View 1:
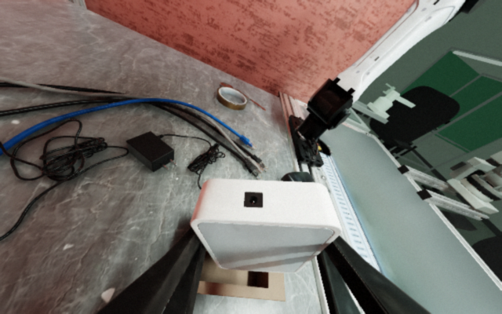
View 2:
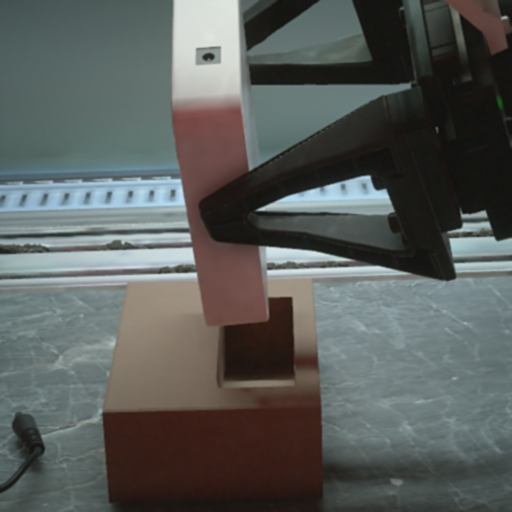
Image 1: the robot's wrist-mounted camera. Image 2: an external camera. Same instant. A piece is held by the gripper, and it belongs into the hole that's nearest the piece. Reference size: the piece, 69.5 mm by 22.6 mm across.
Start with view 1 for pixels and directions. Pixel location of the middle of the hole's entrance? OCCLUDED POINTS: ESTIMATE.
(235, 266)
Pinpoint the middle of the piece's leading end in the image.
(257, 257)
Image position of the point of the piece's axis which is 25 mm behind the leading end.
(258, 248)
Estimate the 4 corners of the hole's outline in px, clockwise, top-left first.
(202, 244), (268, 255), (268, 288), (193, 280)
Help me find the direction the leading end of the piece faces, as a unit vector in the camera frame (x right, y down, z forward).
[0.00, 0.73, 0.68]
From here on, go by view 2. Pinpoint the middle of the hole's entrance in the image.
(256, 339)
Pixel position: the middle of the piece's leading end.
(236, 264)
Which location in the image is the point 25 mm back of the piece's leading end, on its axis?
(230, 216)
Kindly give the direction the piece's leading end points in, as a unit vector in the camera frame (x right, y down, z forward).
[0.09, 0.70, 0.71]
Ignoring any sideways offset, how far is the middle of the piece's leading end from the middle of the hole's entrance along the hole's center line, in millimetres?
24.3 mm
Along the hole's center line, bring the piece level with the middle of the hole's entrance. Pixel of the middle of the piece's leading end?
(239, 324)
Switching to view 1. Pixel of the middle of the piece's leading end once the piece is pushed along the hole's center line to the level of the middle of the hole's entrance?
(248, 260)
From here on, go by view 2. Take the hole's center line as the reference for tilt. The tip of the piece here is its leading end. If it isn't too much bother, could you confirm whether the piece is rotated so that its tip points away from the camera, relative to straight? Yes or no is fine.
Yes
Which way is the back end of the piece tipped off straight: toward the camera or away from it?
The back end is tipped toward the camera.
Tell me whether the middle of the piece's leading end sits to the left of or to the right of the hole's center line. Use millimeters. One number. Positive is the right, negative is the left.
-6.1
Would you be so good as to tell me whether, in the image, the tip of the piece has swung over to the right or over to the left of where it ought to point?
It has swung 4° over to the right.
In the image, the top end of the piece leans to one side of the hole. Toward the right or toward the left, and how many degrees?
Toward the left, 4°
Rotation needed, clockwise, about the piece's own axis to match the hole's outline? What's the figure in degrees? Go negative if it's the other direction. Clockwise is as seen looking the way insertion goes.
0
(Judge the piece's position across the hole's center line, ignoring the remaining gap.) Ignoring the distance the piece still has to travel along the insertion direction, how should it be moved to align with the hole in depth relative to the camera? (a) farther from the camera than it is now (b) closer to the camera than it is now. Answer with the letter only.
b
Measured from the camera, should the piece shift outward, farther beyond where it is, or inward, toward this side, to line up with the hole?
Inward
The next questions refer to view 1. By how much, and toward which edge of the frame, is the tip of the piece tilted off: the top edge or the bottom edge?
11° toward the bottom edge
